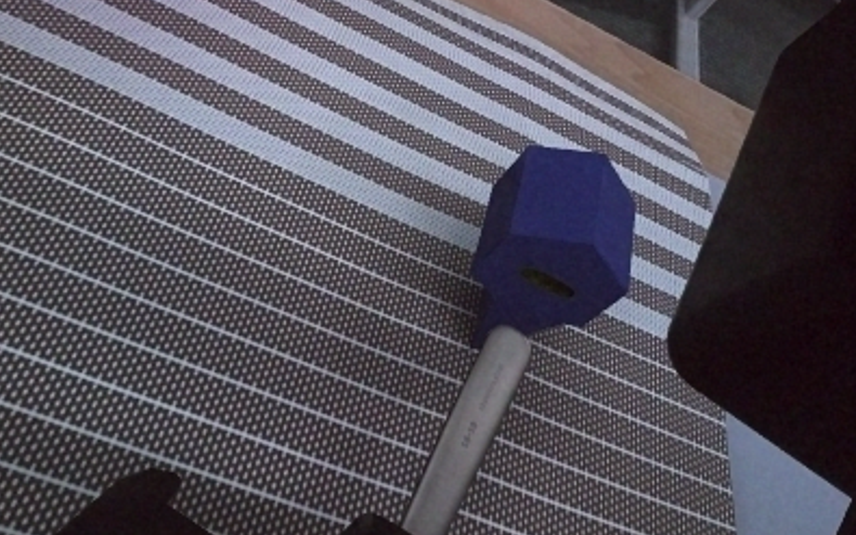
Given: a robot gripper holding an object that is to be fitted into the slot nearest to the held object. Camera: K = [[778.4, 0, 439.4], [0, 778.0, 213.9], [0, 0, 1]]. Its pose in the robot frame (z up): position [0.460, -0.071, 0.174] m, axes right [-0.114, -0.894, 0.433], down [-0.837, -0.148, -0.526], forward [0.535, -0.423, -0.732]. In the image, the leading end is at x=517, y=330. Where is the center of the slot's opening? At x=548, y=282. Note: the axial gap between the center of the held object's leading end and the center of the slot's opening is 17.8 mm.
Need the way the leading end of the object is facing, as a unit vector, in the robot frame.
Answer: [0.84, -0.54, 0.08]
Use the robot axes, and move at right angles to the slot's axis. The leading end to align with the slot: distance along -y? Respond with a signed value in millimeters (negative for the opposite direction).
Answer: +5.1
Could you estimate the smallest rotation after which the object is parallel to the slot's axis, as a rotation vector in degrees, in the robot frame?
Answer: [2, 4, 11]
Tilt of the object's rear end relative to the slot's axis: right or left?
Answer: left
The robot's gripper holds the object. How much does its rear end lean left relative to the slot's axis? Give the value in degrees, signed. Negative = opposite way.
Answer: +12
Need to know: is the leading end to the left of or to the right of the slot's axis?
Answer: left
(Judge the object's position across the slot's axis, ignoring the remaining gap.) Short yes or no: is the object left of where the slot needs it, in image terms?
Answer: Yes
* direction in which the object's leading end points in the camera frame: [0.42, -0.66, 0.62]
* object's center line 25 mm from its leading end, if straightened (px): x=500, y=414
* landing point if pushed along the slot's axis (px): x=527, y=277
